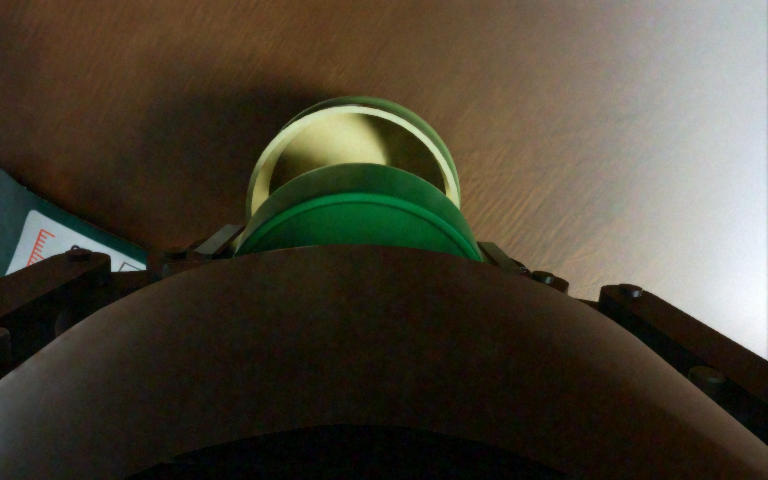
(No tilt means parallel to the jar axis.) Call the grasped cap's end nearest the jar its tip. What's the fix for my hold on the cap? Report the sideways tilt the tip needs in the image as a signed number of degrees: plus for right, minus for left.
2°

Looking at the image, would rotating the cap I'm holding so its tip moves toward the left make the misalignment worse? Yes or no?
Yes

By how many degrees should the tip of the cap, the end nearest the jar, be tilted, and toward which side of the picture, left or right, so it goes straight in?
2° to the right

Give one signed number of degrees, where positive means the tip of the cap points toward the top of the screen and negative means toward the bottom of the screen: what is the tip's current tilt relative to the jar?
9

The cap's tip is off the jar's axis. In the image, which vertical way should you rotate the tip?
Down

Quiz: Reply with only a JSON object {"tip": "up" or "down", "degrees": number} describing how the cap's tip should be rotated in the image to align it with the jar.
{"tip": "down", "degrees": 9}

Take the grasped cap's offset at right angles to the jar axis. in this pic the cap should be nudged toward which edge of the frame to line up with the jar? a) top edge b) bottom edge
a

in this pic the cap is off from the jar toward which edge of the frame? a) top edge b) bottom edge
b

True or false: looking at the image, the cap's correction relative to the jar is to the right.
False

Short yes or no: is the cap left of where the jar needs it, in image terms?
No

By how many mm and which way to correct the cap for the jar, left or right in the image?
2.3 mm left
